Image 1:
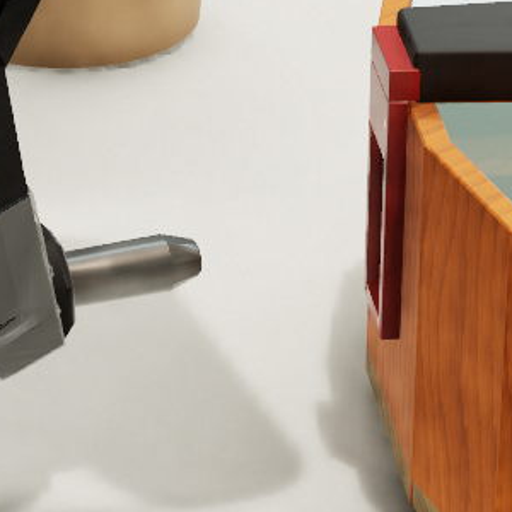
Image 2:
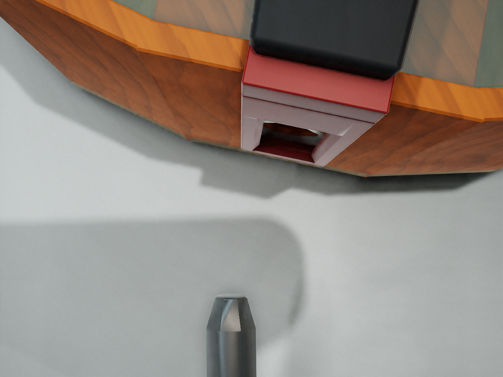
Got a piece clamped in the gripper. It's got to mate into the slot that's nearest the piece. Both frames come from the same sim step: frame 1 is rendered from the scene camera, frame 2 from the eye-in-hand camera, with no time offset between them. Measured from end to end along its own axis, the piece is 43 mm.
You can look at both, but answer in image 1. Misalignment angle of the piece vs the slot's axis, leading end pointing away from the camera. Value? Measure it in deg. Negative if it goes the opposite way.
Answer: 10
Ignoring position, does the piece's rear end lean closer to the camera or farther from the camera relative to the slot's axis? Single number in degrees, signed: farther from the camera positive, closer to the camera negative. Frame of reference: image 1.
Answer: -10
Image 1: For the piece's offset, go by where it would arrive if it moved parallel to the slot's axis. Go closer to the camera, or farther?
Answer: Closer.
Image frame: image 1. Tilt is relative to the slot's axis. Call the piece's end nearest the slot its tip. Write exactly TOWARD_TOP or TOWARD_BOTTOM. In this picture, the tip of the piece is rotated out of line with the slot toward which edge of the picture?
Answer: TOWARD_TOP
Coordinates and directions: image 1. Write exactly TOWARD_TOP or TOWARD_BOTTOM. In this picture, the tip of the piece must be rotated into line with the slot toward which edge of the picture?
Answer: TOWARD_BOTTOM
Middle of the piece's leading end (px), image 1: [196, 256]
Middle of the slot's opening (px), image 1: [375, 220]
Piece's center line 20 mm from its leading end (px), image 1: [66, 281]
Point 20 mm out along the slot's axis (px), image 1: [239, 227]
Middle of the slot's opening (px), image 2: [289, 143]
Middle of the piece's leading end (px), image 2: [230, 295]
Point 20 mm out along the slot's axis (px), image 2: [265, 269]
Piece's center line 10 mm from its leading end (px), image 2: [231, 357]
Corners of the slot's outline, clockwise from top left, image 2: [261, 120], [335, 135], [311, 160], [255, 149]
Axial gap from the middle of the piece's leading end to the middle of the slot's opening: 26 mm
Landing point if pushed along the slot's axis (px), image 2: [261, 144]
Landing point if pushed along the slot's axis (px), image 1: [369, 247]
